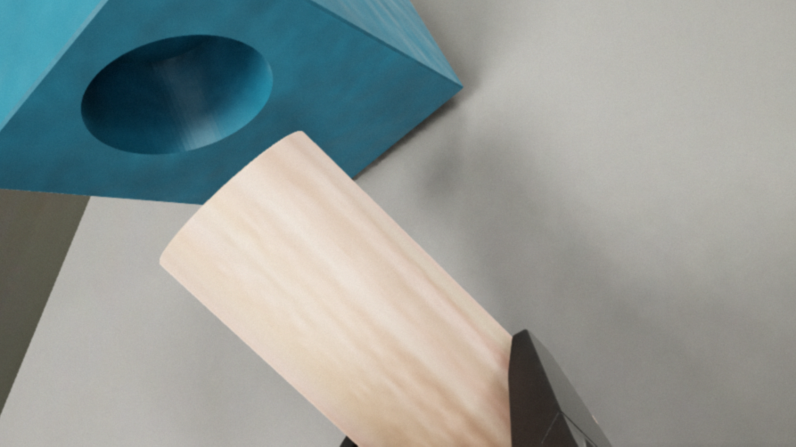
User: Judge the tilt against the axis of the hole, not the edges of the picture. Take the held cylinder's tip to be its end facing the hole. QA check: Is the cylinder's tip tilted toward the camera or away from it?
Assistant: The tip is tilted 19° toward the camera.

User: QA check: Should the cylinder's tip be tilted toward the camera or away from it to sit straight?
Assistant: The tip should be tilted 19° away from the camera.

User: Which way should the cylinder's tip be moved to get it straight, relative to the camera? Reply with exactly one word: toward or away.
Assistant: away

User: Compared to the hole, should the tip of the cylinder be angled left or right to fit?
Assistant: Right.

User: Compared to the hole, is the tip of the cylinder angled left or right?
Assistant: Left.

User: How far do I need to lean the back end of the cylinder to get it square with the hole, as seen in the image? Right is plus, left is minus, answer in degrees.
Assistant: -23°

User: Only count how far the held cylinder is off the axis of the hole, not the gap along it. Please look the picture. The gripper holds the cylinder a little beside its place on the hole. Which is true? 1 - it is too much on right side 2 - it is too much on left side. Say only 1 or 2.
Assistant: 1

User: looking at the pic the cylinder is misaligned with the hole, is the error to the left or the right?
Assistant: to the right

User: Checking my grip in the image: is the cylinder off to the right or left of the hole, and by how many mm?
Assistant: Right, 2.3 mm
